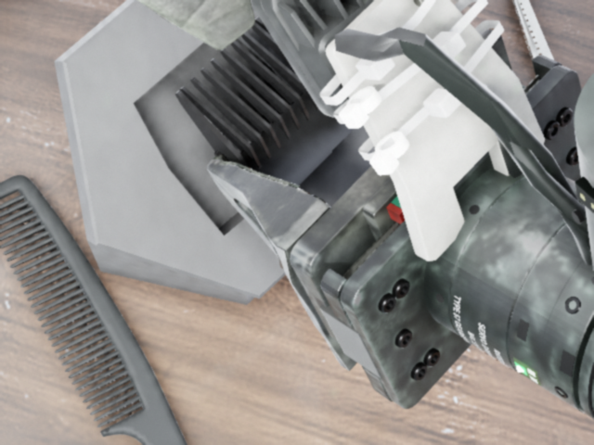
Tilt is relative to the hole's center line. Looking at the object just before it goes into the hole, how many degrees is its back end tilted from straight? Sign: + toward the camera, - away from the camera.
-2°
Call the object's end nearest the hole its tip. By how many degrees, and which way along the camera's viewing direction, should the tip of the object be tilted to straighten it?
2° away from the camera
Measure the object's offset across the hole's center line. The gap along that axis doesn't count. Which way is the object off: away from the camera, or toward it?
away
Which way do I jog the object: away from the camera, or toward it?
toward
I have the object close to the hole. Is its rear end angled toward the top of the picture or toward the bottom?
Top
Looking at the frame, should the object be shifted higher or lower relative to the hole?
Lower
